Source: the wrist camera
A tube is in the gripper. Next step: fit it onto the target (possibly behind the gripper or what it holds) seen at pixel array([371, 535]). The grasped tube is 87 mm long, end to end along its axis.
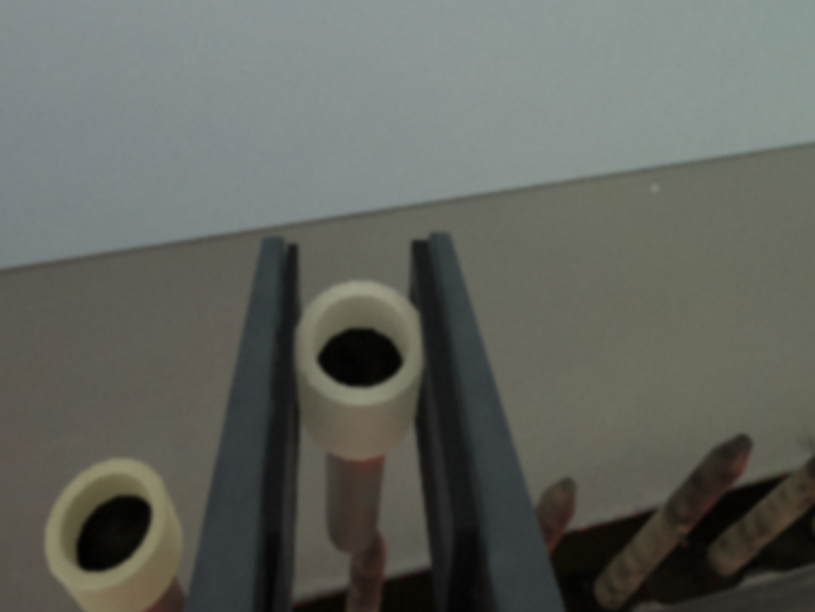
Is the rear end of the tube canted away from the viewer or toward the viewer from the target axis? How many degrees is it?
0.3 degrees away
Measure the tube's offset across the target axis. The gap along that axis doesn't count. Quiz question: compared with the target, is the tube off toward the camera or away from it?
Away from it
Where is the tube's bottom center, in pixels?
(352, 524)
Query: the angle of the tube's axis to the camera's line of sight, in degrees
16.9
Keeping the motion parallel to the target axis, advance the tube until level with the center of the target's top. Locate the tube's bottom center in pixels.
(352, 526)
